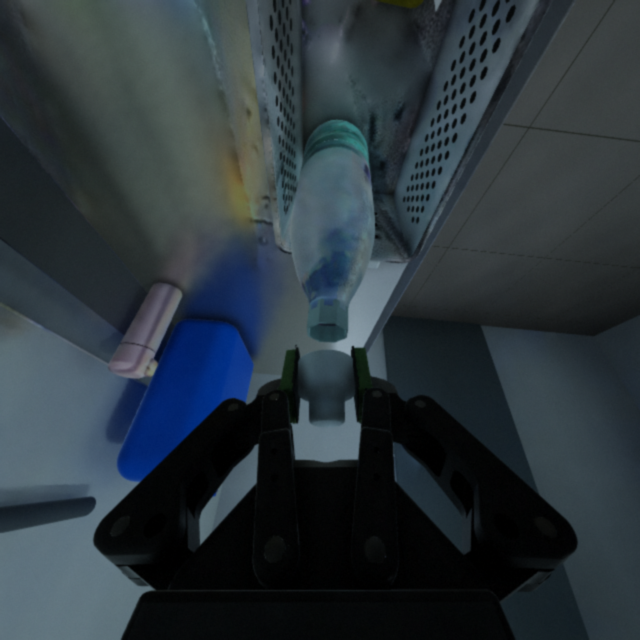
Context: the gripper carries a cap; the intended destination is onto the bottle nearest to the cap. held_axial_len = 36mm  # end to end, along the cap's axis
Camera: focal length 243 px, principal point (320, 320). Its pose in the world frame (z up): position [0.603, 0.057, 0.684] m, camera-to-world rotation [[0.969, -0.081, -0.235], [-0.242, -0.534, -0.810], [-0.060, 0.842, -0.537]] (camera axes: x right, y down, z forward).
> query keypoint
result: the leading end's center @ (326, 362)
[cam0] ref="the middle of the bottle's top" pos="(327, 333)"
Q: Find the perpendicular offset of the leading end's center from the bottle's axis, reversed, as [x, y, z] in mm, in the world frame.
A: [-1.0, -3.1, 0.0]
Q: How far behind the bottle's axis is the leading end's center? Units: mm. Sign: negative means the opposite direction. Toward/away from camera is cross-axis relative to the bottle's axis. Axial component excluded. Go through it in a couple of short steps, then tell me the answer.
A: Leading end at (326, 362), bottle at (327, 333)
Gap along the axis ≈ 22.4 mm
Pushed straight on, it lands at (327, 330)
Its miss has a component of 2.4 px toward the viewer
Scale that way ≈ 0.74 px/mm
Offset = 2.4 / 0.74 = 3.2 mm
So: -3.2
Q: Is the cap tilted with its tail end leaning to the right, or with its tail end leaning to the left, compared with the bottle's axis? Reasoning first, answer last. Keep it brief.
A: Leading end at (326, 362)
30 mm back along its center line: (326, 412)
If it were straight, that would be at (323, 413)
The difference has a component of 3.3 px to the right
At about 1.83 px/mm, that's 3.3 / 1.83 = 1.8 mm
Its tail end leans asin(1.8 / 30) = 3° that way, so its leading end points to the left
So: right
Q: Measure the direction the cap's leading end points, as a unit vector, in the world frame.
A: [-0.07, -0.04, -1.00]
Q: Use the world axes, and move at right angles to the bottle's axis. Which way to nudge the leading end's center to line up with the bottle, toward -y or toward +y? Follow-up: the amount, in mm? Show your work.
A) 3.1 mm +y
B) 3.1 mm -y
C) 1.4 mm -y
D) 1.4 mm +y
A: Move to the right ≈ -0.2 mm, along [0.97, -0.24, 0.00]
Move away from the viewer ≈ 3.2 mm, along [-0.24, -0.97, 0.00]
y: -0.2 × -0.24 + 3.2 × -0.97 = -3.1 mm
So: B
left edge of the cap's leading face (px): (298, 362)
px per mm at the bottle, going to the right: 1.5
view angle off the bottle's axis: 61°
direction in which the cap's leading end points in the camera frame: [0.00, -0.81, 0.59]
